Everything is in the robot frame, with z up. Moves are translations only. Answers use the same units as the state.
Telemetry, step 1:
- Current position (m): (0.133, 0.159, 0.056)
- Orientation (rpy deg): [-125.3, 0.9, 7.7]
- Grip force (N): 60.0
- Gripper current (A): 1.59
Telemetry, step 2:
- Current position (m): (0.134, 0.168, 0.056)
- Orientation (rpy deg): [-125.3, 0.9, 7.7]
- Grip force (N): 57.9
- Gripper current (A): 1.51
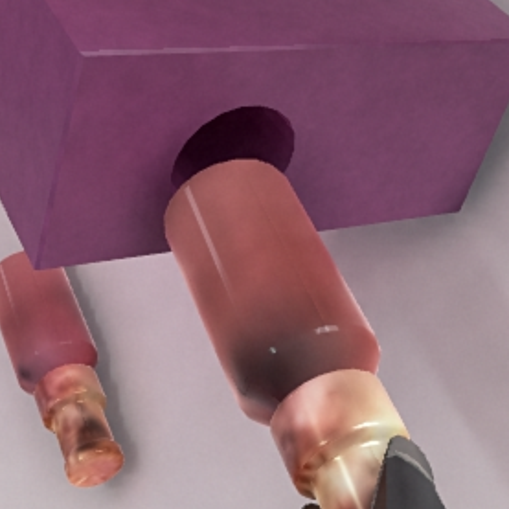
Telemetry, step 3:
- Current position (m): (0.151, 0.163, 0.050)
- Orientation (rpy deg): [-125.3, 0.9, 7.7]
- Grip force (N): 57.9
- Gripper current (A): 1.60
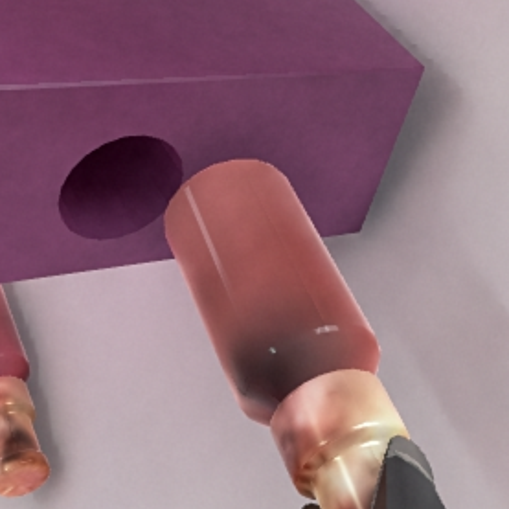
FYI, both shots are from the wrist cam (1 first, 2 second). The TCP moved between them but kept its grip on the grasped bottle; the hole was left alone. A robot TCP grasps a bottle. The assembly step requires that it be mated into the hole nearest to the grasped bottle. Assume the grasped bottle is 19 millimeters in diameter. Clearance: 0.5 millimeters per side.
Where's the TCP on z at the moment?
0.050
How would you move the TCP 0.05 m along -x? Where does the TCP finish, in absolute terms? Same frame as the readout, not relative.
(0.101, 0.163, 0.050)
